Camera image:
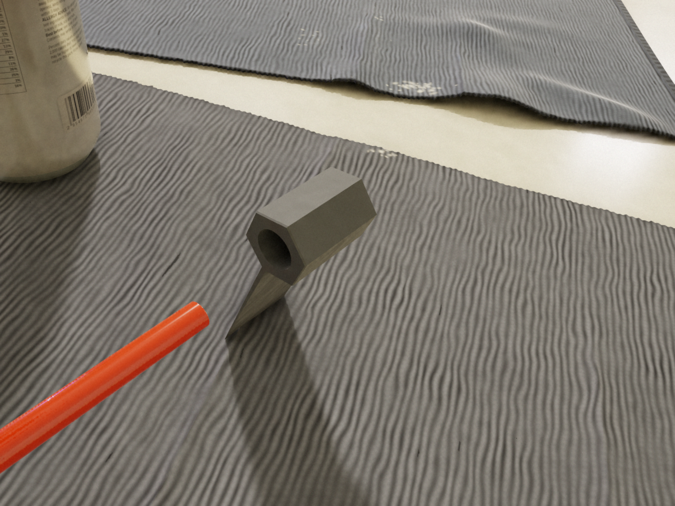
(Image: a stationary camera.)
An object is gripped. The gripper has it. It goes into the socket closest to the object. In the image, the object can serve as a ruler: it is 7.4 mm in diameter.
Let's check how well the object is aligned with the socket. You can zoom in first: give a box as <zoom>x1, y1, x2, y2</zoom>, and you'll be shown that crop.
<zoom>40, 140, 310, 410</zoom>
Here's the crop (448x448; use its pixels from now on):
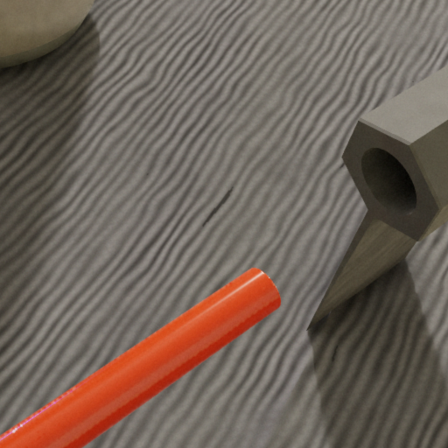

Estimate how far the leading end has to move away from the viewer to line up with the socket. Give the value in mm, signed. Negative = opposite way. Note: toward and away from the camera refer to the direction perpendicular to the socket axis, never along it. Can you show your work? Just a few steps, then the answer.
Leading end at (265, 287), socket at (388, 182)
Gap along the axis ≈ 26.9 mm
Pushed straight in, it lands at (389, 202)
Its miss has a component of 10.4 px away from the viewer
Scale that way ≈ 3.12 px/mm
Offset = 10.4 / 3.12 = 3.3 mm
Answer: -3.3
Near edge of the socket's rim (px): (405, 169)
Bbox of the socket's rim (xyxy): [361, 147, 416, 215]
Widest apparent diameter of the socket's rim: 77 px
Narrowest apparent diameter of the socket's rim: 41 px
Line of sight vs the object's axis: 66°
